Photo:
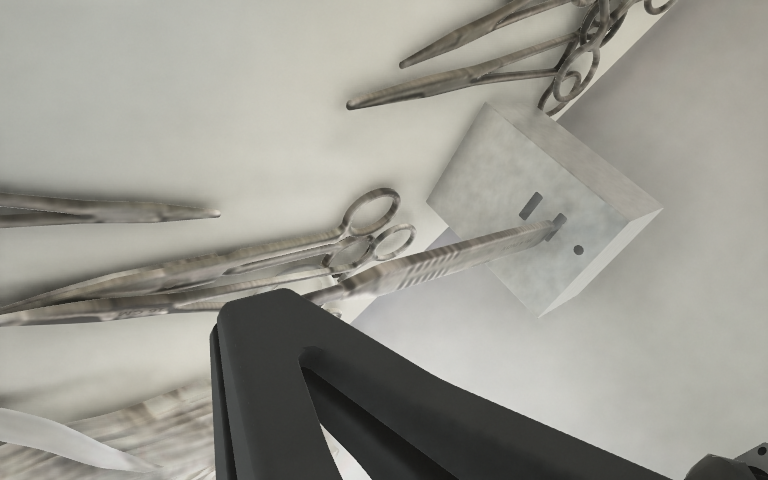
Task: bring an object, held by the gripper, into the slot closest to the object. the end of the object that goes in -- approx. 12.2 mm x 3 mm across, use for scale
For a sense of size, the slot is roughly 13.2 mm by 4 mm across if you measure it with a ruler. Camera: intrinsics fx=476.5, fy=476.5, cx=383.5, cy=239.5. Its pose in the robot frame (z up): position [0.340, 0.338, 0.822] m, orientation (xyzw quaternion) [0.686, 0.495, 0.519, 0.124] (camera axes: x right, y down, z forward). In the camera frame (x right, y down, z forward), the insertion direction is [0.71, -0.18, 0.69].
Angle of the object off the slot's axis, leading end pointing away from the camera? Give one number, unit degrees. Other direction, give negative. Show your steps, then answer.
If it were straight, the object would be seen about 28° from end-on
It's seen about 23° from end-on
Its back end leans 28 - 23 = 5° nearer to the camera, so its leading end points further from the camera
Answer: 5
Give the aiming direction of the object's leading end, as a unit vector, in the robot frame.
[0.53, 0.85, -0.02]
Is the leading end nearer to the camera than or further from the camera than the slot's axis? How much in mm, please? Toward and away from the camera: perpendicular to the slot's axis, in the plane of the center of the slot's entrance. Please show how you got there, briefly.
Leading end at (546, 231), slot at (553, 227)
Gap along the axis ≈ 7.5 mm
Pushed straight in, it lands at (555, 228)
Its miss has a component of 1.3 px nearer to the camera
Scale that way ≈ 2.37 px/mm
Offset = 1.3 / 2.37 = 0.5 mm
Answer: Nearer, 0.5 mm
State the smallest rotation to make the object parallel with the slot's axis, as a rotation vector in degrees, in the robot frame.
[1, -1, 5]
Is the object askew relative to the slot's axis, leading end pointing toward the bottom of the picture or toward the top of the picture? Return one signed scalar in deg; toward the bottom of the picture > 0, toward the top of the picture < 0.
1
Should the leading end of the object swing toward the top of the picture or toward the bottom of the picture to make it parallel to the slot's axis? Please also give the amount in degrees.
Up, 1 deg
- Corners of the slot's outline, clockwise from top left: (560, 212), (567, 218), (547, 242), (540, 235)
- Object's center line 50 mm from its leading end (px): (481, 250)
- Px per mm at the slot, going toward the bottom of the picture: 2.5
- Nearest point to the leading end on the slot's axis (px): (544, 230)
